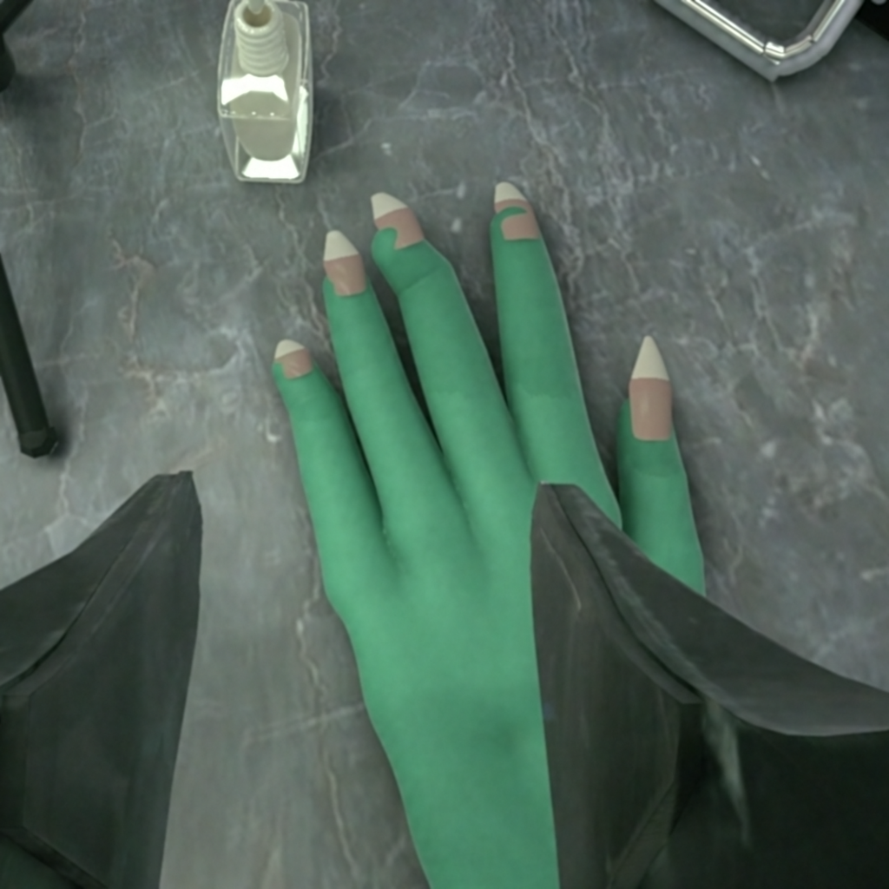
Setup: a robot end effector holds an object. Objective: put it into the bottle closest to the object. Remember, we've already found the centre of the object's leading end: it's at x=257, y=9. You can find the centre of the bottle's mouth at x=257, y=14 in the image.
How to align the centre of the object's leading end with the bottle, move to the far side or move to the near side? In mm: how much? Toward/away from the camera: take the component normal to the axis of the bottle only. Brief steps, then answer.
Leading end at x=257, y=9, bottle at x=257, y=14
Gap along the axis ≈ 1.2 mm
Pushed straight in, it lands at x=257, y=13
Its miss has a component of 1.2 px to the far side
Scale that way ≈ 3.63 px/mm
Offset = 1.2 / 3.63 = 0.3 mm
Answer: near side, 0.3 mm

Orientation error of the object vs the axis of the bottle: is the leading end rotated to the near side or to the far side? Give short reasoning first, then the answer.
If it were straight, the object would be seen about 40° from end-on
It's seen about 32° from end-on
Its rear end leans 40 - 32 = 8° to the near side, so its leading end points to the far side
Answer: far side

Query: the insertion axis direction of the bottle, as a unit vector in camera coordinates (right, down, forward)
[-0.04, 0.28, 0.96]

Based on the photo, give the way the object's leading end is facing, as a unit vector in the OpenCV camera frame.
[-0.14, 0.17, 0.98]
